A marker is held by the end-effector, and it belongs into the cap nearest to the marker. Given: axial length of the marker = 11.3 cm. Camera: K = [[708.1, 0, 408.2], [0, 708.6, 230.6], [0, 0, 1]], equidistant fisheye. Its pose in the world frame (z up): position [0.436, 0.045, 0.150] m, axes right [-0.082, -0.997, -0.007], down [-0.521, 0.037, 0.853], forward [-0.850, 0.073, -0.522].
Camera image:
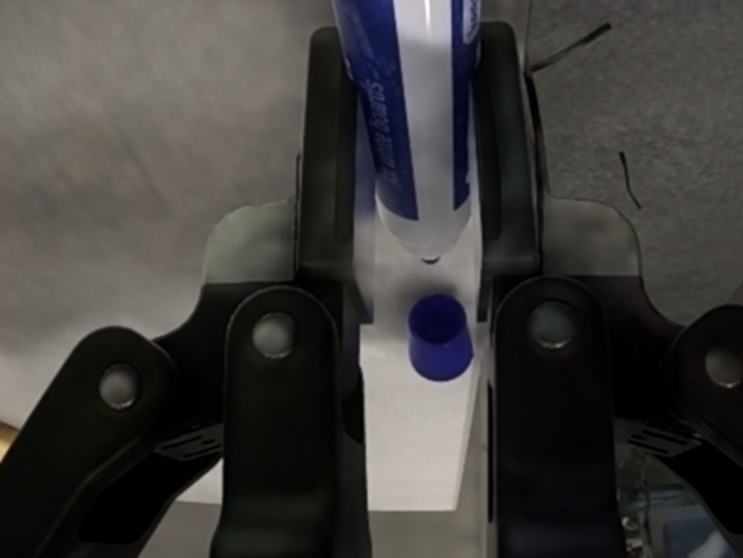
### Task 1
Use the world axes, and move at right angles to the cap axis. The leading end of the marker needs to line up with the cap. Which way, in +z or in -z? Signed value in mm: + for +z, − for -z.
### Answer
-3
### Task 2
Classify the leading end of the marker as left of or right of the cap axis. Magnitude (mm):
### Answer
0 mm
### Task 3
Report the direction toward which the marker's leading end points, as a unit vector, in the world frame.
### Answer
[-0.99, 0.02, -0.10]
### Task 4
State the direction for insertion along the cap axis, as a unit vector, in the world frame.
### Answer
[-1.00, 0.00, 0.00]
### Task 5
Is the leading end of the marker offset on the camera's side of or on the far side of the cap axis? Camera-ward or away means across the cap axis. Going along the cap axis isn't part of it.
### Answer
camera's side
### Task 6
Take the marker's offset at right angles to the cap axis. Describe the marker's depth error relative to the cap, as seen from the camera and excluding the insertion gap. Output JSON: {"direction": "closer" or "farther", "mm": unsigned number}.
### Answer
{"direction": "closer", "mm": 3}
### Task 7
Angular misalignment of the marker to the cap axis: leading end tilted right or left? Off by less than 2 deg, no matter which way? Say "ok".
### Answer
ok
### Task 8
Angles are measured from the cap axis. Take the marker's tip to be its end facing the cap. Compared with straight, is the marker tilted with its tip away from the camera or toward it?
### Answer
It's tilted with its tip away from the camera.
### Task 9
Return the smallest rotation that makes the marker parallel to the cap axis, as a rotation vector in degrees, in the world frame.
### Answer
[0, 6, 1]
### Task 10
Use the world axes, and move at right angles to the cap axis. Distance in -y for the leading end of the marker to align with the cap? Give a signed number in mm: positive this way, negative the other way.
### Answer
0
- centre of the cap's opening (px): (437, 319)
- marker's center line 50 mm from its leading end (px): (420, 125)
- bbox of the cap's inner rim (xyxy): [411, 296, 463, 343]
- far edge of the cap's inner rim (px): (434, 296)
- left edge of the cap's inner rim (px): (411, 322)
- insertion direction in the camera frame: [0.08, 0.52, 0.85]
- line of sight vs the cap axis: 24 deg
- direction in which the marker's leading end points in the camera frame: [0.06, 0.43, 0.90]
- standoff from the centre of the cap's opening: 38 mm
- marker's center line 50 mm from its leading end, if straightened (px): (413, 98)
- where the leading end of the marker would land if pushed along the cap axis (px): (439, 330)
